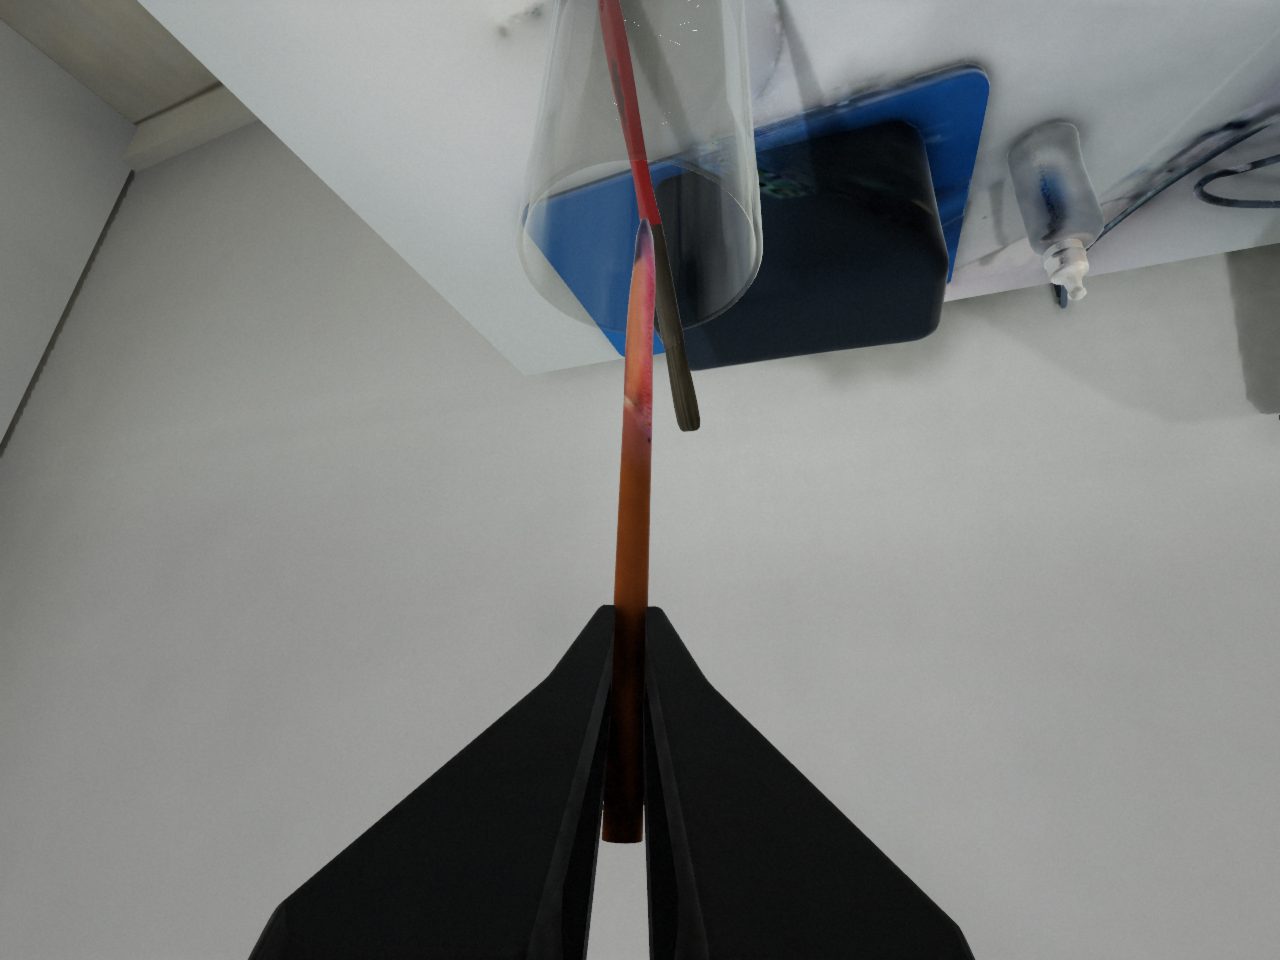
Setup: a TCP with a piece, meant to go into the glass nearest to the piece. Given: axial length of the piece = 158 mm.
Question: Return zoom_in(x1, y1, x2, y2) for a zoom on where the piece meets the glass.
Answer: zoom_in(440, 0, 930, 490)
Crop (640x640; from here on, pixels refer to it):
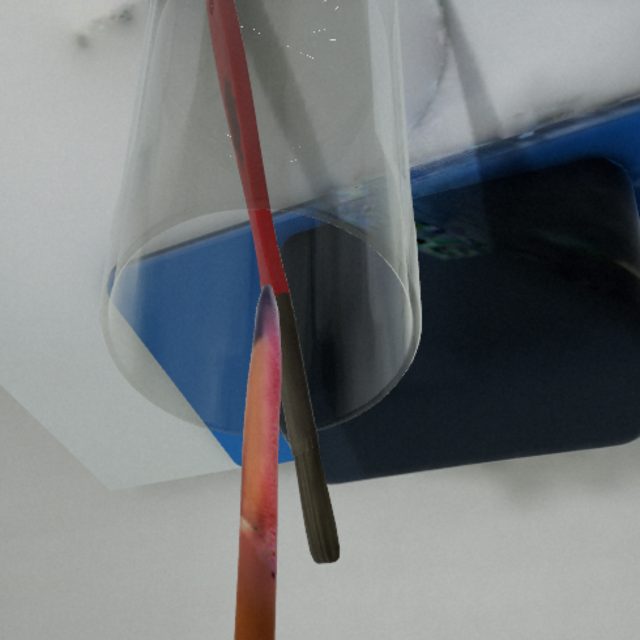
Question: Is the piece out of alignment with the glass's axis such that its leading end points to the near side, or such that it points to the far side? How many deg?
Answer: Far side, 5 degrees
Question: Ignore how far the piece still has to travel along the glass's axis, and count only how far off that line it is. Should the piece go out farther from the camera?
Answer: Yes
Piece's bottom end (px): [267, 286]
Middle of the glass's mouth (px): [260, 344]
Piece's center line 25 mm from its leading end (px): [264, 368]
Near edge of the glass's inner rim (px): [264, 210]
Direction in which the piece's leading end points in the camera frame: [0.03, -0.91, 0.42]
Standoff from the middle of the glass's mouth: 0.0035 m
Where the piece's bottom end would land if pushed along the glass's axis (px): [268, 275]
